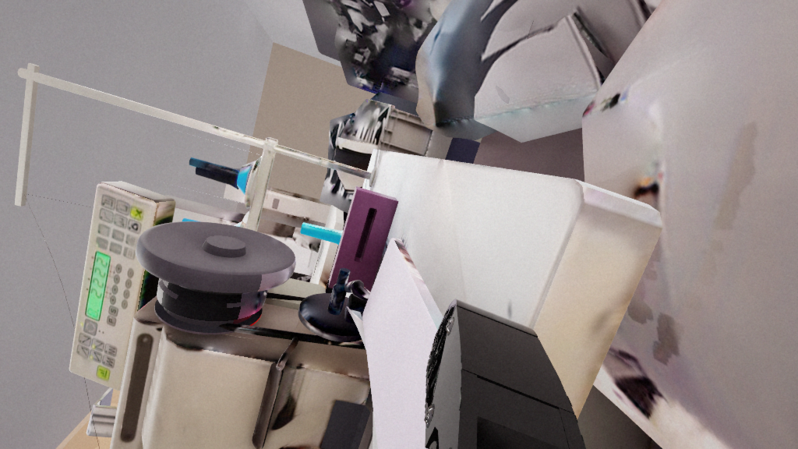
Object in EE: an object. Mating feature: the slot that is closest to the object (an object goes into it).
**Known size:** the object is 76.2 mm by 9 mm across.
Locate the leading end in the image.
(381, 277)
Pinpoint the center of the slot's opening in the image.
(365, 235)
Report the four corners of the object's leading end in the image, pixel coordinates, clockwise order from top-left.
(390, 237), (400, 240), (372, 315), (362, 313)
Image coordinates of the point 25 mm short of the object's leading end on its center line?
(384, 291)
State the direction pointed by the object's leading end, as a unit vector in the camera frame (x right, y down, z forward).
[-0.17, -0.27, 0.95]
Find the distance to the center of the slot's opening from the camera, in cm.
46.3 cm
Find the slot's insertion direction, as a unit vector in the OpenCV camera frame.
[-0.16, -0.23, 0.96]
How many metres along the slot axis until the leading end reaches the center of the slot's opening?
Unclear from this far: about 0.1610 to 0.2090 m. A closer look would help.
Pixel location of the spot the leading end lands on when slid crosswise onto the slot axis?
(379, 291)
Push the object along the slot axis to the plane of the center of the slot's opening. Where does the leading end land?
(366, 226)
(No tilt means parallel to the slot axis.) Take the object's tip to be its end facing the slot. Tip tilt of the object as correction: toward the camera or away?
As correction, the tip should be tilted 2° away from the camera.
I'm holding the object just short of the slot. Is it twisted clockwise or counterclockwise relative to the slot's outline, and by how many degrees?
Clockwise, 2 degrees.
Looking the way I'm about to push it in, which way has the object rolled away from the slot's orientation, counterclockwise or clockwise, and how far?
Clockwise, 2°.
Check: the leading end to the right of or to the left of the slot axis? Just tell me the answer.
right
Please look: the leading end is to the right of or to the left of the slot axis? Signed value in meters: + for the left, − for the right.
-0.0045
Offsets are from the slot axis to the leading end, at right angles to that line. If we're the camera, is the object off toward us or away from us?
toward us
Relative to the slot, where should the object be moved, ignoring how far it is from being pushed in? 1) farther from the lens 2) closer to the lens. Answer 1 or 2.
1
